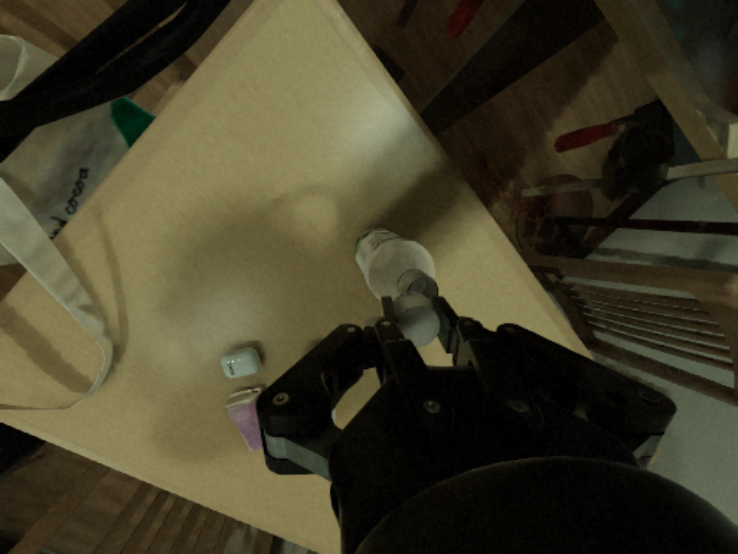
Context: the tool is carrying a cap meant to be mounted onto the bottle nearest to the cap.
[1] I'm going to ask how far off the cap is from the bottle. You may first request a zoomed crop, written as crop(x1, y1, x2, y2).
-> crop(320, 220, 470, 370)
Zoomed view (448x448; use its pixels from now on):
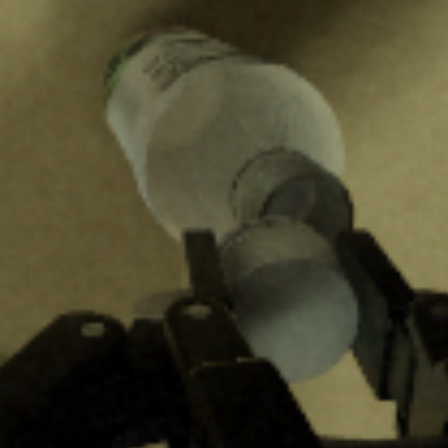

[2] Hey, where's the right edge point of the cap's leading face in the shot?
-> (337, 278)

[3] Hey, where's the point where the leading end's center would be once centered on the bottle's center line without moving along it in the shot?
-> (313, 228)

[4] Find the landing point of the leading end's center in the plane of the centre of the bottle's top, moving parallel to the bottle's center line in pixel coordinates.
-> (264, 271)

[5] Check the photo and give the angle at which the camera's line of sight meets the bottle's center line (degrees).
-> 29

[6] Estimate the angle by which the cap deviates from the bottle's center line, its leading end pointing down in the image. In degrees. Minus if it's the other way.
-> 2

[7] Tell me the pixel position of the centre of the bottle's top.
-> (306, 222)

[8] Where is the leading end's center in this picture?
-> (270, 279)

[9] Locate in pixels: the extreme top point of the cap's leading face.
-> (273, 215)

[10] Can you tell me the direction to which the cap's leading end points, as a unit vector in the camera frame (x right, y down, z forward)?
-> [-0.01, -0.25, 0.97]

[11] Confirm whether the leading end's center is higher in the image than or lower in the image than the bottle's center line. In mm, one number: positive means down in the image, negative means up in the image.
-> 13

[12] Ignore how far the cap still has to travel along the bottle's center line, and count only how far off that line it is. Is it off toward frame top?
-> No
